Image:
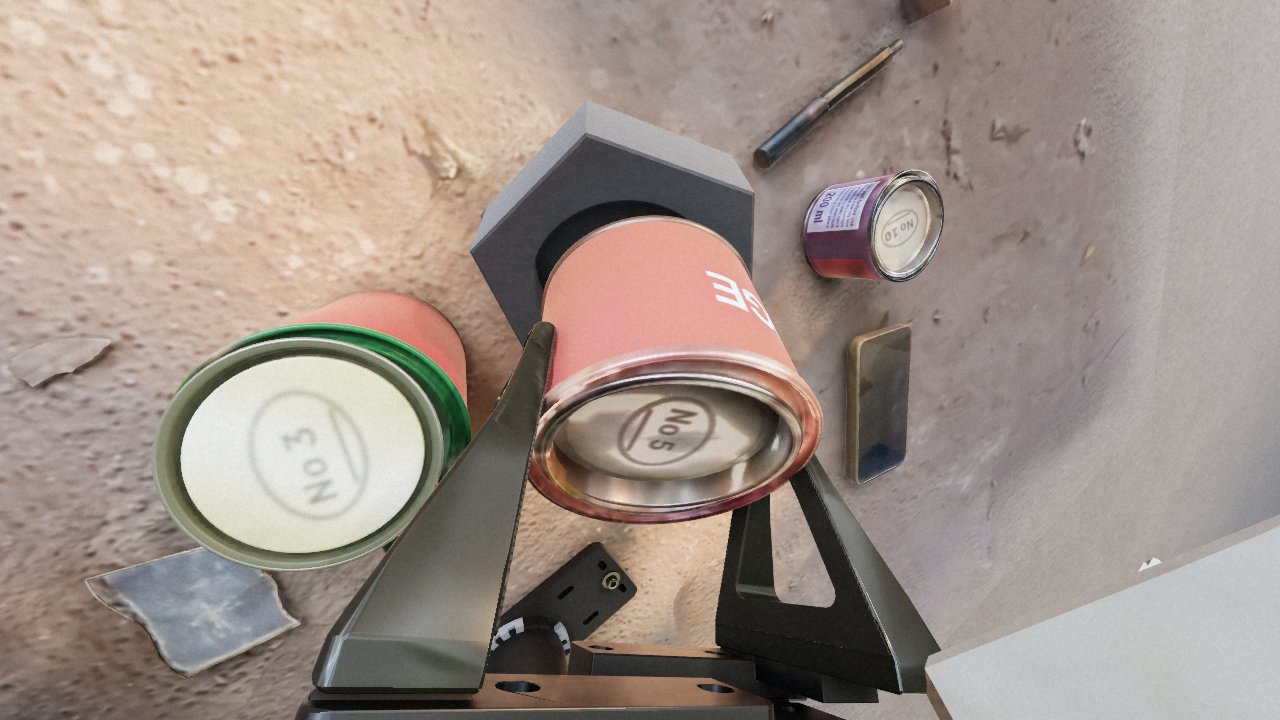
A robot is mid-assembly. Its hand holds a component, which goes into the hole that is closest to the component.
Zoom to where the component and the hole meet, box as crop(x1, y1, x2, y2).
crop(350, 40, 960, 650)
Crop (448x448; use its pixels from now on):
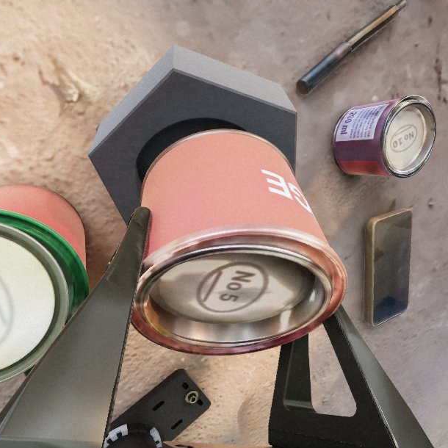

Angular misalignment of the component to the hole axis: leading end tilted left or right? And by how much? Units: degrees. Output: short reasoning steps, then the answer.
Leading end at (218, 202)
50 mm back along its center line: (228, 279)
If it were straight, that would be at (230, 282)
The difference has a component of 1.7 px left
At about 2.47 px/mm, that's 1.7 / 2.47 = 0.7 mm
Its tail end leans asin(0.7 / 50) = 1° that way, so its leading end points right
=> right, 1 degree

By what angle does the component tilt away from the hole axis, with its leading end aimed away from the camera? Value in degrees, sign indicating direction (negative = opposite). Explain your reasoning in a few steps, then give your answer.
If it were straight, the component would be seen about 41° from end-on
It's seen about 38° from end-on
Its tail end leans 41 - 38 = 3° closer to the camera, so its leading end points farther from the camera
=> +3

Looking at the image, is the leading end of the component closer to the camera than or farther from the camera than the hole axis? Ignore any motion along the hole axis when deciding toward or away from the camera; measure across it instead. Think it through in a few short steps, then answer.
Leading end at (218, 202), hole at (202, 184)
Gap along the axis ≈ 34.3 mm
Pushed straight in, it lands at (213, 165)
Its miss has a component of 16.7 px closer to the camera
Scale that way ≈ 1.35 px/mm
Offset = 16.7 / 1.35 = 12.4 mm
=> closer
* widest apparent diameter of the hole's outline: 136 px
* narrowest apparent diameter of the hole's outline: 113 px
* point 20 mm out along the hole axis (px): (204, 204)
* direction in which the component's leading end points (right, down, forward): [-0.06, -0.69, 0.72]
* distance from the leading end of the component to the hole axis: 14.8 mm
